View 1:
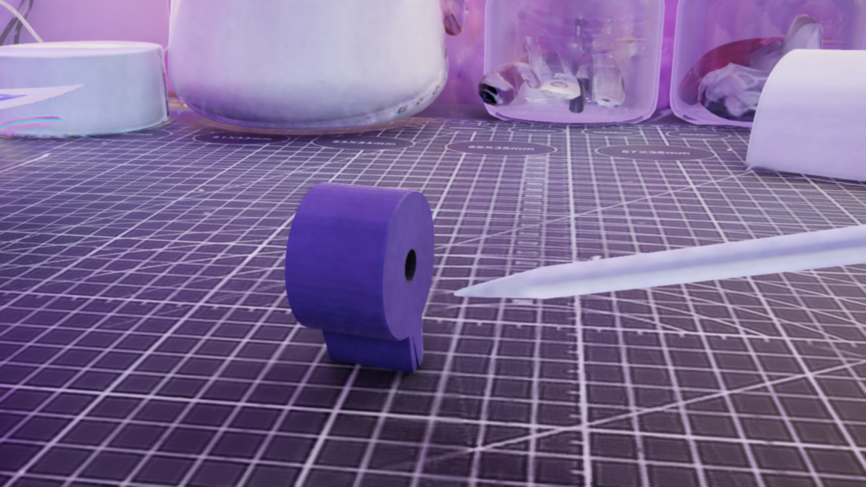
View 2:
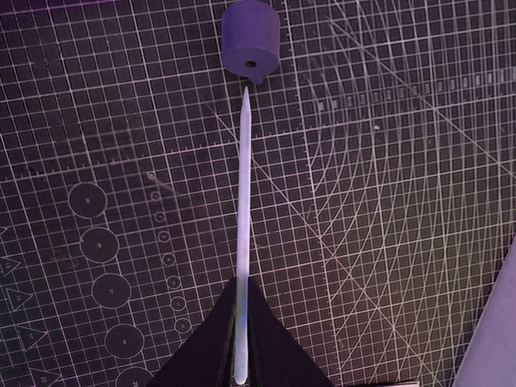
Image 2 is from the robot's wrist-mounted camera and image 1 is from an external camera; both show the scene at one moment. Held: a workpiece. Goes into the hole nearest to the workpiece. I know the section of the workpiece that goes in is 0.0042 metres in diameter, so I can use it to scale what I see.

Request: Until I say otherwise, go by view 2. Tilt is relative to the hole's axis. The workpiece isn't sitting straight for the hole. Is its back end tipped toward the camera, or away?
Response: Toward

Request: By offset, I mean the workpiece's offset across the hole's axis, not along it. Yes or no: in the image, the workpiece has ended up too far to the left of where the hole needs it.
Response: Yes

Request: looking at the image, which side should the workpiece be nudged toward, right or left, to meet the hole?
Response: right

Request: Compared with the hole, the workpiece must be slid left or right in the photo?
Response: Right

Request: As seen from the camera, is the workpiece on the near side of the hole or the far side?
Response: far

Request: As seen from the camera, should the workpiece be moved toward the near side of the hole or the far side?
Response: near

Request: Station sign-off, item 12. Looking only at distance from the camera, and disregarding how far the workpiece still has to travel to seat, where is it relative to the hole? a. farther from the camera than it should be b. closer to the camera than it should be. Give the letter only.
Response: a
